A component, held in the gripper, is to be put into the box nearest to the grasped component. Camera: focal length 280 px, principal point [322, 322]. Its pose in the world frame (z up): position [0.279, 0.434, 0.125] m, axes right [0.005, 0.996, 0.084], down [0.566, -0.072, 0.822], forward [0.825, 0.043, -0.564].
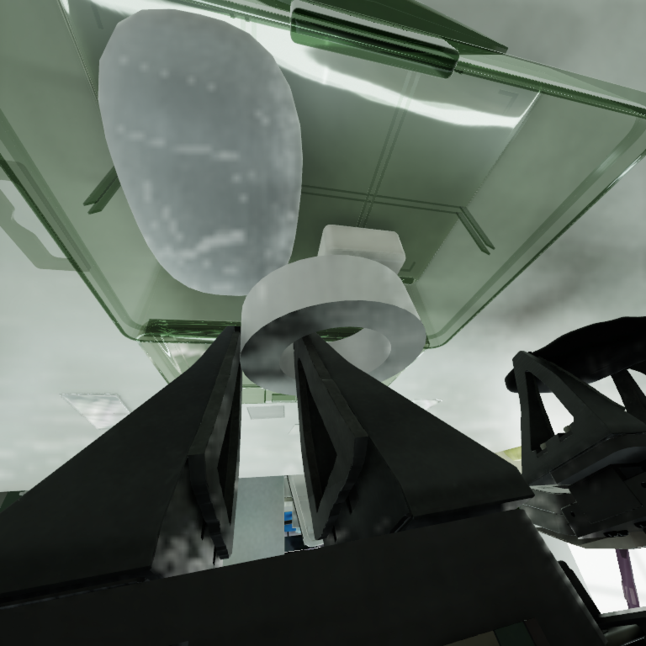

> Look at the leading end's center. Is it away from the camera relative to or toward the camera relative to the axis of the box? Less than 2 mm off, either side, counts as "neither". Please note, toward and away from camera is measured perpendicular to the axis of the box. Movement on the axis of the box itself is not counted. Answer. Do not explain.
away
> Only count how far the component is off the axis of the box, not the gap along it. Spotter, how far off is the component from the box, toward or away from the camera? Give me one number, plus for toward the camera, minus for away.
-24 mm
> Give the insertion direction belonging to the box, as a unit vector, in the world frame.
[0.00, 0.00, -1.00]
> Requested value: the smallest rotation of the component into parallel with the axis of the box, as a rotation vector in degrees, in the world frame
[4, 4, 0]
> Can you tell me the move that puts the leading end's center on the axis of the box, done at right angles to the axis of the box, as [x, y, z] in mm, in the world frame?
[-24.3, -1.5, 0.0]
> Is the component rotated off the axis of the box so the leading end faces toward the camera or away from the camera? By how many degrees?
away, 4 deg
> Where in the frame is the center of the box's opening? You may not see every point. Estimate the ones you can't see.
[322, 264]
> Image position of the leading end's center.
[327, 316]
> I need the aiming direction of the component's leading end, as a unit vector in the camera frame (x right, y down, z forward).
[-0.15, -0.77, 0.62]
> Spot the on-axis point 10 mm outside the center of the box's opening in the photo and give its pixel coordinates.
[324, 285]
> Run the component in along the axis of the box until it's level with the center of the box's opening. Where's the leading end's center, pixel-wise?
[326, 306]
